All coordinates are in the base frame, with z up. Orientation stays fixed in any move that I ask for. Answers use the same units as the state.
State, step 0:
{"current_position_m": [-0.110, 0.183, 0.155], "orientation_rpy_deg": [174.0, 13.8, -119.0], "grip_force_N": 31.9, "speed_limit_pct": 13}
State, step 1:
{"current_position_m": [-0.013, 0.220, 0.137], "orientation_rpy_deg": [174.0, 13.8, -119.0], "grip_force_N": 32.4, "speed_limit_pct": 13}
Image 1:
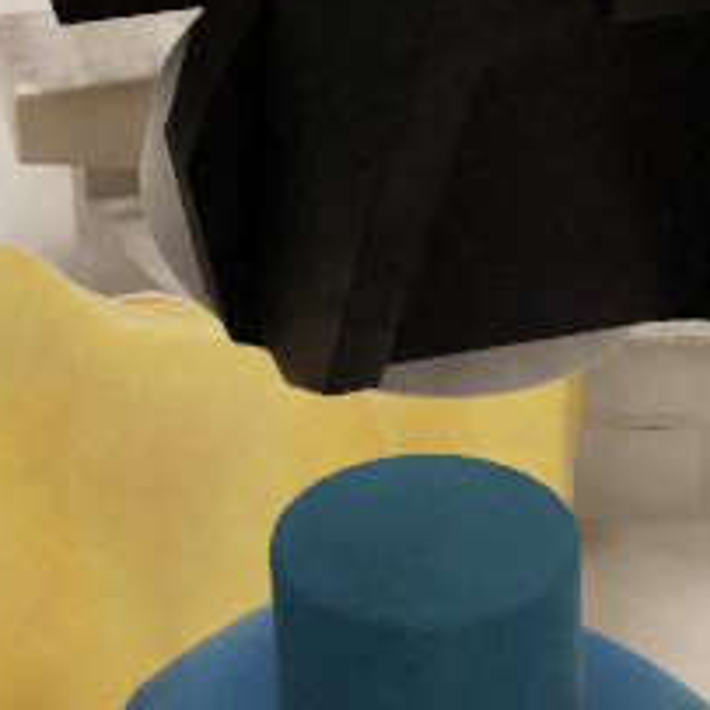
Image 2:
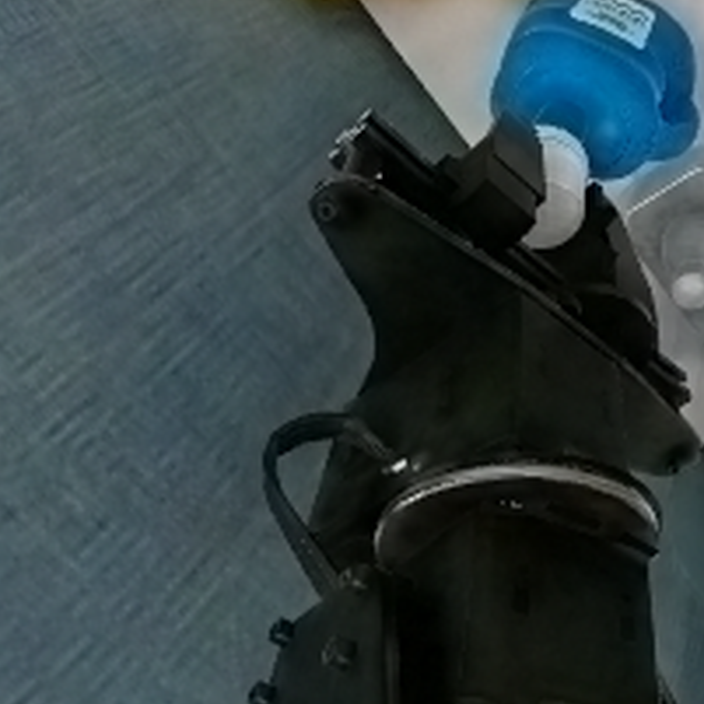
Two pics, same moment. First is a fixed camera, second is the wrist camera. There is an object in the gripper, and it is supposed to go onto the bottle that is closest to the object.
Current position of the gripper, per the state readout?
[-0.013, 0.220, 0.137]

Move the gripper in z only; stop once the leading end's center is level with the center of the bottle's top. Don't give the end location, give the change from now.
[0.000, 0.000, -0.018]

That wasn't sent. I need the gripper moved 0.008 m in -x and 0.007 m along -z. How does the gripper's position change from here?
[-0.008, 0.000, -0.007]
